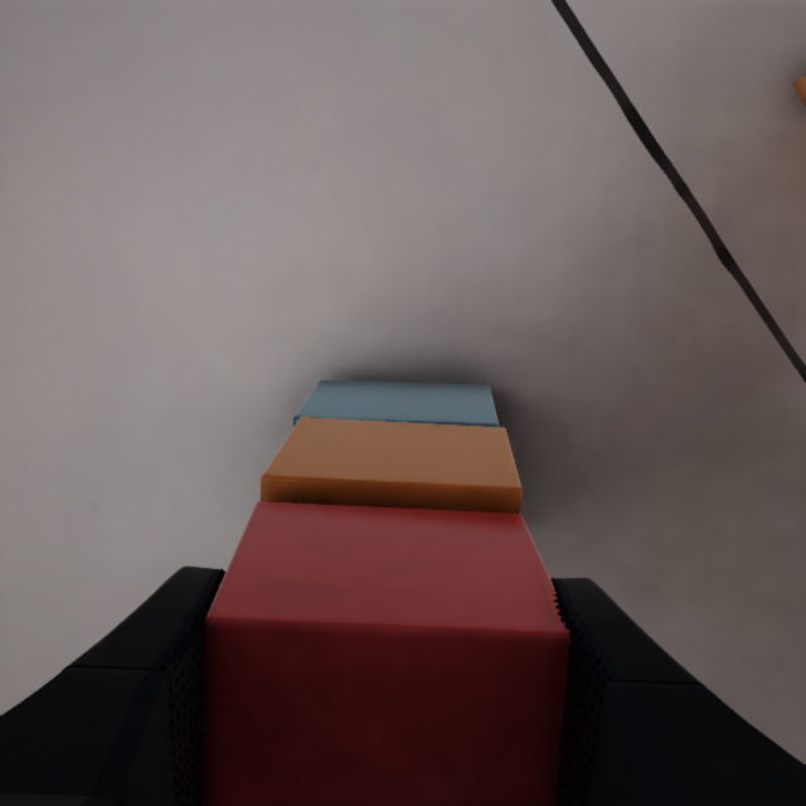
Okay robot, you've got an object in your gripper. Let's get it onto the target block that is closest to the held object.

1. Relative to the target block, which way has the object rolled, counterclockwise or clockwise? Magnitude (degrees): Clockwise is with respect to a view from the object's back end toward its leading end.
1° clockwise

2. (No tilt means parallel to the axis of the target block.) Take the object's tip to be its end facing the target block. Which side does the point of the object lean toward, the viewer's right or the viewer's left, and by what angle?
The viewer's left, 4°

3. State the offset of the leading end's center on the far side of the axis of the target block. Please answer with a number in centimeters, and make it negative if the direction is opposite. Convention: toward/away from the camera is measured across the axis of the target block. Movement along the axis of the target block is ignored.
0.31
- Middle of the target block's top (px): (385, 604)
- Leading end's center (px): (382, 631)
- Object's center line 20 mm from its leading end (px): (382, 699)
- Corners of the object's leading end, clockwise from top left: (255, 499), (523, 512), (501, 753), (249, 743)
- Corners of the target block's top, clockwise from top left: (257, 473), (524, 487), (507, 729), (255, 713)
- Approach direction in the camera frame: [0.05, -0.21, 0.98]
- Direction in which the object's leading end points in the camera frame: [-0.02, -0.21, 0.98]
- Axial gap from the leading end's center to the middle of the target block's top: 0.28 cm
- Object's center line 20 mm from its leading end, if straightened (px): (372, 699)
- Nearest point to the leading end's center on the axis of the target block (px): (384, 612)
